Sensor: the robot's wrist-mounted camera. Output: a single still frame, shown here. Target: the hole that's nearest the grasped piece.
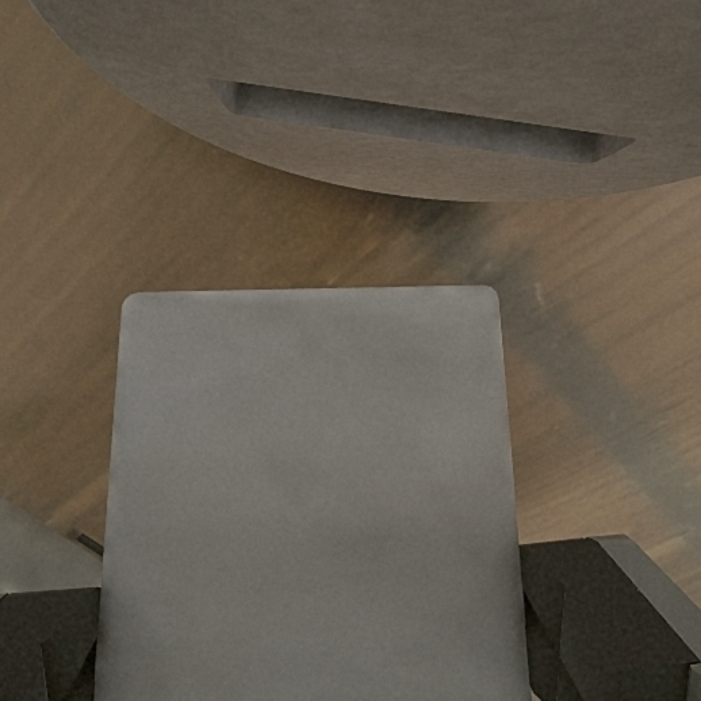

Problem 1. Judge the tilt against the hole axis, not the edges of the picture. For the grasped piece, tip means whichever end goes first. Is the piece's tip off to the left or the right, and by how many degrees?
The left, 8°
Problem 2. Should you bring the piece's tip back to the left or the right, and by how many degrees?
The right, 8°
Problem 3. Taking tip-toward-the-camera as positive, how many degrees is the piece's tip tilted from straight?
-5 degrees
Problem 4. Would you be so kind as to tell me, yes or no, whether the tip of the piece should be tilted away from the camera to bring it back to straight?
No
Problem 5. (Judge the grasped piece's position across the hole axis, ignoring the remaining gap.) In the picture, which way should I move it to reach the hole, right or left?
right
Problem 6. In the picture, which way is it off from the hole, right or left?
left
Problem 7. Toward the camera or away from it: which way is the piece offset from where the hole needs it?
Away
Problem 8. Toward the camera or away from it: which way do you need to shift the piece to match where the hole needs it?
Toward
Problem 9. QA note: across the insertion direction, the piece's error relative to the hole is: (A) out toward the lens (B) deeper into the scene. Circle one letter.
B
